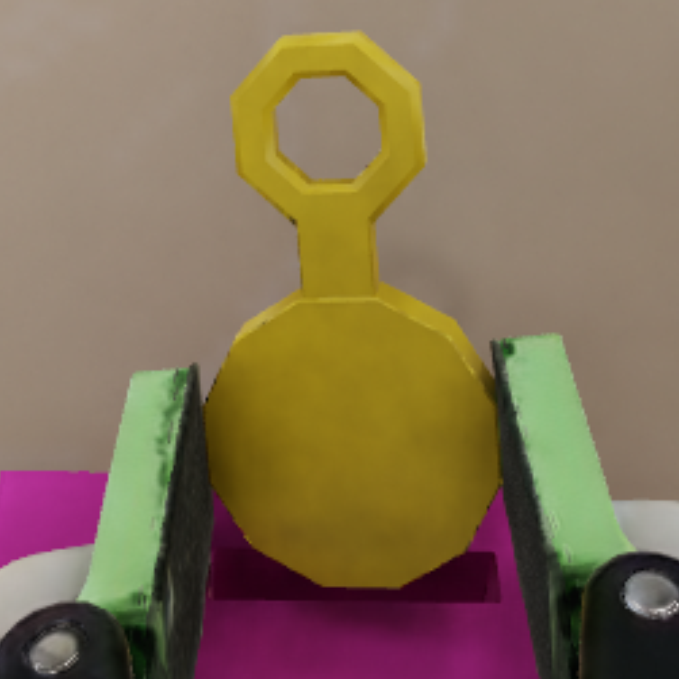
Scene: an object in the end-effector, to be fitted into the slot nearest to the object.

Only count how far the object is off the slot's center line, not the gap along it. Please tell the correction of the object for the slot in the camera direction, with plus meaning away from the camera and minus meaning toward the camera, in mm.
+2 mm

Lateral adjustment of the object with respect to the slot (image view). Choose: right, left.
Left

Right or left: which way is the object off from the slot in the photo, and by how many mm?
Right, 1 mm

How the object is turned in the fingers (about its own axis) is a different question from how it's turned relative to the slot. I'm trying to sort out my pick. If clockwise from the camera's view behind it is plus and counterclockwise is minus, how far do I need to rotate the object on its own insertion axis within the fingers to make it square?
-10°

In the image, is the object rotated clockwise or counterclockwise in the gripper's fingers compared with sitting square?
clockwise

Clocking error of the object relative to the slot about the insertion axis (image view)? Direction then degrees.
CW 11 deg

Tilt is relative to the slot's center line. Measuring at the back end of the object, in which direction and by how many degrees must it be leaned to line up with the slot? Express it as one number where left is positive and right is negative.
-12°

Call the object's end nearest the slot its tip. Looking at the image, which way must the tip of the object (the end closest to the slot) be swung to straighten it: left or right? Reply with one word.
left

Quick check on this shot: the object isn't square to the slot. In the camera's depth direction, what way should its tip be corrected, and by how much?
Away from the camera, 29°

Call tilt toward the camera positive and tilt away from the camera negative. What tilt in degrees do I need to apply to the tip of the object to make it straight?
-29°

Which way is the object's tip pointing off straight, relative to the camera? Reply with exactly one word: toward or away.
toward
